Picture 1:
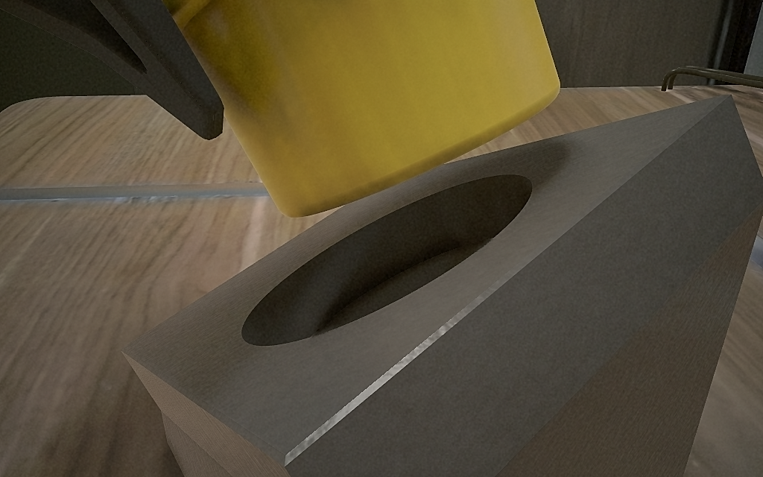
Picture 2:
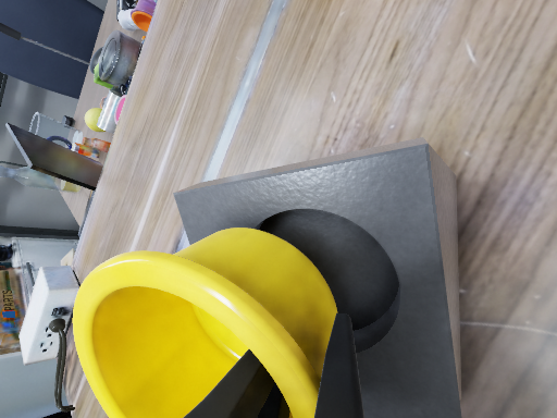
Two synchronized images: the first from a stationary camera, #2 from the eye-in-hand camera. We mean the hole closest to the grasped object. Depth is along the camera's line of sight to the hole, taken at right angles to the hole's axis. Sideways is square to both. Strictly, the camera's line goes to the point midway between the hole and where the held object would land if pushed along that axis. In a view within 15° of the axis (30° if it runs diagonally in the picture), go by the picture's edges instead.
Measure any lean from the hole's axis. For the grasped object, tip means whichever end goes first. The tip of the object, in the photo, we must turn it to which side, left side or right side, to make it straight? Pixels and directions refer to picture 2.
left

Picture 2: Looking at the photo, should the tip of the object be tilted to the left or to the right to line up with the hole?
To the left.

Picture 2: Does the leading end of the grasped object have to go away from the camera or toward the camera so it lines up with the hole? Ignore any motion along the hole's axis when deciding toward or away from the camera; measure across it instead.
toward

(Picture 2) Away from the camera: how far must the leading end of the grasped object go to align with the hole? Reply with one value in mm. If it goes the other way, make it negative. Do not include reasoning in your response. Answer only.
-10.7

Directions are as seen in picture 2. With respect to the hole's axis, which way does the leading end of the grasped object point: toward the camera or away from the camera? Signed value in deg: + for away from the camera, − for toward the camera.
-2

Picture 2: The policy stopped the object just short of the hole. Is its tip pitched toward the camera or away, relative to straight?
Its tip is pitched toward the camera.

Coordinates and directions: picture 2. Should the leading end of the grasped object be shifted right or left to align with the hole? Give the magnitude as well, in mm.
right, 15.6 mm

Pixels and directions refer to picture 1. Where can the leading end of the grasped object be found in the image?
[419, 155]

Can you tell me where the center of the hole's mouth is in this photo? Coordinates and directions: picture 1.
[382, 251]

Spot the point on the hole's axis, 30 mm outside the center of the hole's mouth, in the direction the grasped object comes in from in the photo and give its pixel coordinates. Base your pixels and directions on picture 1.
[316, 129]

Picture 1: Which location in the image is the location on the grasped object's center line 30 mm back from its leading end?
[363, 29]

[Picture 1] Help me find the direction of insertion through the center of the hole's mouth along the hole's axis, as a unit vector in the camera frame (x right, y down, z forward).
[0.46, 0.86, 0.22]

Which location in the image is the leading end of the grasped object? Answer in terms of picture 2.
[258, 302]

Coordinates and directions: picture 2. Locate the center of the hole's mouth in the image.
[311, 287]

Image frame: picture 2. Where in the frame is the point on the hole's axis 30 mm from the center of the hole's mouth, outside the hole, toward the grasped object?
[289, 334]

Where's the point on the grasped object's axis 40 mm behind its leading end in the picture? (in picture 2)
[195, 380]

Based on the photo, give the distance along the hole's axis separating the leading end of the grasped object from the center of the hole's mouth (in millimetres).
13.9 mm

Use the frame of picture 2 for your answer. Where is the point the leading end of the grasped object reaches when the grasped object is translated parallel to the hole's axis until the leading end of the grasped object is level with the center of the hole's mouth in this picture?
[270, 285]

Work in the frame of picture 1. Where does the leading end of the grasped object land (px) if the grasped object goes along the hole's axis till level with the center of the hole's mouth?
[446, 208]

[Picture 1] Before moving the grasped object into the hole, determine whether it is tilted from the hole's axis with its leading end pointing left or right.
left
